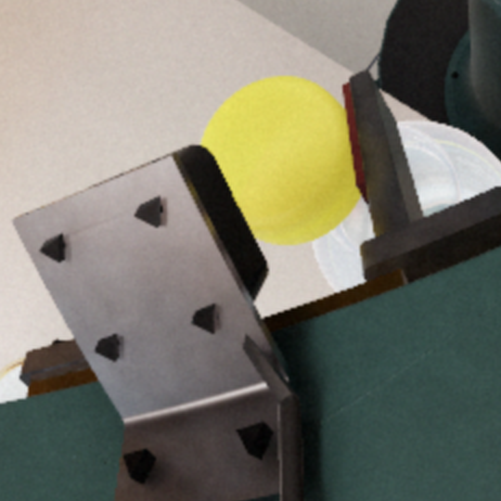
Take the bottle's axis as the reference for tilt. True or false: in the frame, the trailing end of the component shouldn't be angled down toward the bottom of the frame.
False
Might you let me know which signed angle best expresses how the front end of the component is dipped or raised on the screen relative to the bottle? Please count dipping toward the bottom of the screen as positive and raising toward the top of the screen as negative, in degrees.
+6.3°
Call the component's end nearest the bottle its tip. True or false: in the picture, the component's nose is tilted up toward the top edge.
False
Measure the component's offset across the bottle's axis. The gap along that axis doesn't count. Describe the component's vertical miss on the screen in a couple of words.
Too far up
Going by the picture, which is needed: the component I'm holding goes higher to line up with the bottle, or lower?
lower
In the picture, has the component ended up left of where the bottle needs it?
Yes
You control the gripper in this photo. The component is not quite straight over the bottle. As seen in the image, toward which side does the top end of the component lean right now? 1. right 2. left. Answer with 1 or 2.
2
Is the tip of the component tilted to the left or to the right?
The tip is tilted to the right.
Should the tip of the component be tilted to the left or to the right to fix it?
The tip should be tilted to the left.
